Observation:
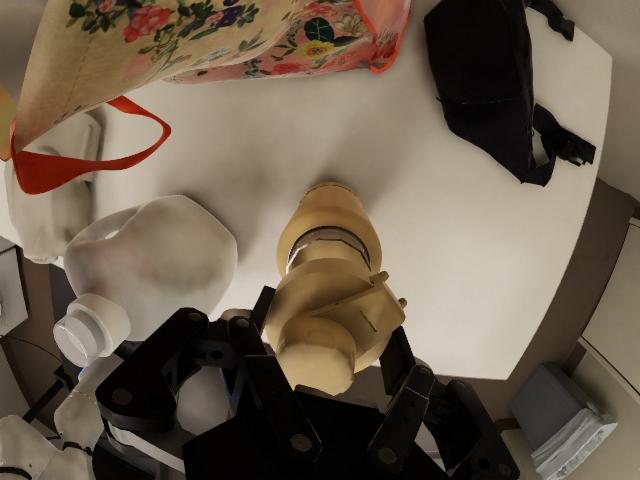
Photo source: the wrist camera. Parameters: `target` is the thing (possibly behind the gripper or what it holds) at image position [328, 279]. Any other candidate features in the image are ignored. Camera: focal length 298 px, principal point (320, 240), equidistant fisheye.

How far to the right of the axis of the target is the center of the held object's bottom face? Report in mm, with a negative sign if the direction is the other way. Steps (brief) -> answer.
Leading end at (329, 312), target at (328, 279)
Gap along the axis ≈ 44.1 mm
Pushed straight on, it lands at (330, 280)
Its miss has a component of 1.9 px to the right
Scale that way ≈ 1.38 px/mm
Offset = 1.9 / 1.38 = 1.4 mm
=> 1.4

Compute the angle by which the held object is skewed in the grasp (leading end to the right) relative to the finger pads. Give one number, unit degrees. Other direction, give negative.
1

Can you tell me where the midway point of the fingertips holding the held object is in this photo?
(329, 315)

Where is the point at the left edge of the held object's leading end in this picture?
(271, 309)

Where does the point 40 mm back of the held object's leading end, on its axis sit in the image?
(326, 353)

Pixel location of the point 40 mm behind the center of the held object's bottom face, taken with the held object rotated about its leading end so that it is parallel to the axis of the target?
(328, 354)
